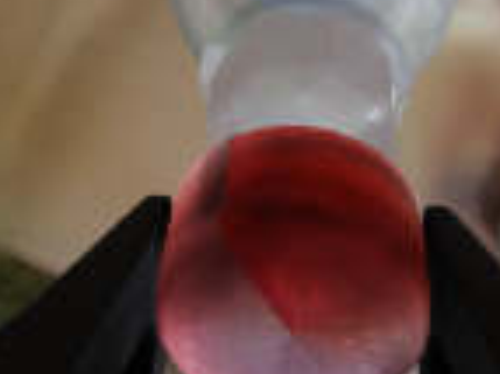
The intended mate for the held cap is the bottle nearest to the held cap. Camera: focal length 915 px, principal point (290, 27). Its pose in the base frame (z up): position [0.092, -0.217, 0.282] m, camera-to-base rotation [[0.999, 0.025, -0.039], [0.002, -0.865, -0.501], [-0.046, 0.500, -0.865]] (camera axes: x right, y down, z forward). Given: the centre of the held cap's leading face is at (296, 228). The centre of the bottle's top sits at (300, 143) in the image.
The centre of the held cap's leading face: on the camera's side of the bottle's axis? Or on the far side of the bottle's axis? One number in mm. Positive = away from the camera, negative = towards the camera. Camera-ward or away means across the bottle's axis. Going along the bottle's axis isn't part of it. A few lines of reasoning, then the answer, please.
Leading end at (296, 228), bottle at (300, 143)
Gap along the axis ≈ 11.7 mm
Pushed straight on, it lands at (300, 170)
Its miss has a component of 27.0 px away from the camera
Scale that way ≈ 5.75 px/mm
Offset = 27.0 / 5.75 = 4.7 mm
Final answer: 4.7
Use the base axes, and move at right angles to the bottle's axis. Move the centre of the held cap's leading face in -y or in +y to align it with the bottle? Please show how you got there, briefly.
Move right ≈ -0.1 mm, along [1.00, -0.04, 0.00]
Move away from the camera ≈ -4.7 mm, along [-0.04, -1.00, 0.00]
y: -0.1 × -0.04 + -4.7 × -1.0 = 4.7 mm
Final answer: +y
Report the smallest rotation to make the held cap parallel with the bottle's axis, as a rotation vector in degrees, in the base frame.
[0, -1, 0]
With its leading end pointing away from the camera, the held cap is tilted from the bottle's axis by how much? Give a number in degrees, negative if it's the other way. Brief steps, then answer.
If it were straight, the held cap would be seen about 42° from end-on
It's seen about 42° from end-on
Its tail end leans 42 - 42 = 0°
Final answer: 0
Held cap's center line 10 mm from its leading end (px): (294, 286)
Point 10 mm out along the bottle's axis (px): (298, 191)
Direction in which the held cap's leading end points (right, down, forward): [0.03, -0.50, 0.87]
